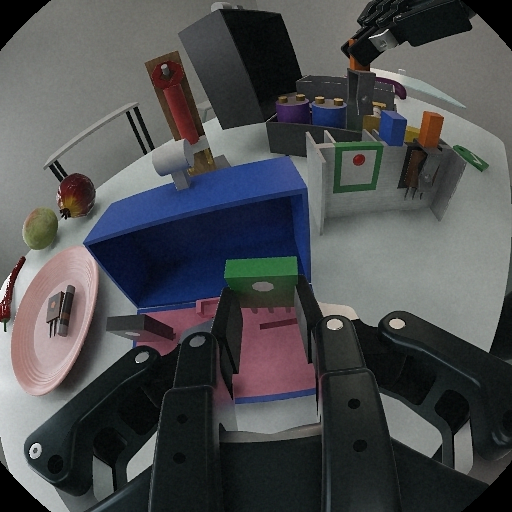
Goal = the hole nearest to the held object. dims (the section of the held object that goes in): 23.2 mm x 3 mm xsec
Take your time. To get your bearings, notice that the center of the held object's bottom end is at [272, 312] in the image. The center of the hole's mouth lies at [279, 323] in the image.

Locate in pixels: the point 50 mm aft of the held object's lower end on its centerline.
[261, 271]

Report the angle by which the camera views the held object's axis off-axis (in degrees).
21 deg

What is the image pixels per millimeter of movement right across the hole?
1.6

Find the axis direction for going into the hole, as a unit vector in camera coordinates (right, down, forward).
[0.17, 0.58, 0.79]

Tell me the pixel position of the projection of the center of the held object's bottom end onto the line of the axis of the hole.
[278, 320]

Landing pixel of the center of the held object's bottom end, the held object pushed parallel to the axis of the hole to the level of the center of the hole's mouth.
[273, 316]

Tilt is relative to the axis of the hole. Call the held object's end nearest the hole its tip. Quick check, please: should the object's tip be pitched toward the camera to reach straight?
Yes

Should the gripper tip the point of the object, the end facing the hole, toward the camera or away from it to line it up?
Toward the camera

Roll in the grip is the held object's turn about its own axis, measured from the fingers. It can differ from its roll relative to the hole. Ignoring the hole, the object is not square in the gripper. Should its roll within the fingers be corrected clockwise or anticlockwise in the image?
Anticlockwise

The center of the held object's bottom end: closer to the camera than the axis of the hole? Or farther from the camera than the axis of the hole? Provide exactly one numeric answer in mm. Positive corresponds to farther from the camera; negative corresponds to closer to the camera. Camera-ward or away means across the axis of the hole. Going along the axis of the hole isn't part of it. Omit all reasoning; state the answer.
5.8

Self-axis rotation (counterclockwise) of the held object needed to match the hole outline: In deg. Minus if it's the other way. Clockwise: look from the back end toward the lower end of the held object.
8

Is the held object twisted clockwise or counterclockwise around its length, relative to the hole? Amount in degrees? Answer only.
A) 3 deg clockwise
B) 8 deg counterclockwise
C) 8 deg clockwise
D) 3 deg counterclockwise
C
